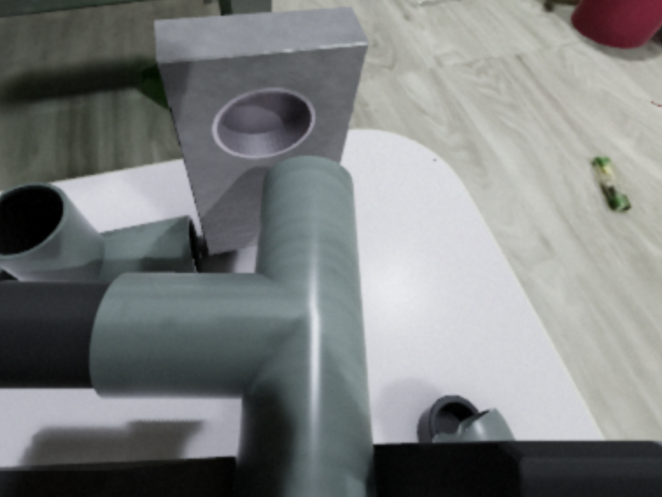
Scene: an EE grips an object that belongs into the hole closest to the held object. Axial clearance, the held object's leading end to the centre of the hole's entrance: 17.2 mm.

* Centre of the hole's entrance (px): (265, 126)
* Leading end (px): (308, 184)
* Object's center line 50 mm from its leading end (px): (306, 329)
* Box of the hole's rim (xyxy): [216, 91, 311, 155]
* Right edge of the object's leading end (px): (353, 180)
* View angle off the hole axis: 49°
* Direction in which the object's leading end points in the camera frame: [0.00, -0.76, 0.65]
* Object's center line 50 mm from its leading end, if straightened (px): (350, 328)
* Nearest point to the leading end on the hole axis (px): (275, 166)
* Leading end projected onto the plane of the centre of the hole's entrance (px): (297, 146)
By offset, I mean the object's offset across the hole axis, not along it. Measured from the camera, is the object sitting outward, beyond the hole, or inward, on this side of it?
Outward
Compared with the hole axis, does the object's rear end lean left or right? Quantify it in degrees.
Left, 14°
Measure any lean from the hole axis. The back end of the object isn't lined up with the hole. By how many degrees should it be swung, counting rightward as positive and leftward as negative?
+14°
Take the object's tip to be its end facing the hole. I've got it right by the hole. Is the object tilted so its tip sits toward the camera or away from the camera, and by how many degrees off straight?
Tip away from the camera, 7°
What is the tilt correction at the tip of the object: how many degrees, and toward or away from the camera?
7° toward the camera
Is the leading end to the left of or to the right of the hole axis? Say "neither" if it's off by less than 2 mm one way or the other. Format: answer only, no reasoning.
Right
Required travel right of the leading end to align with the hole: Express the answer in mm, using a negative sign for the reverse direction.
-9
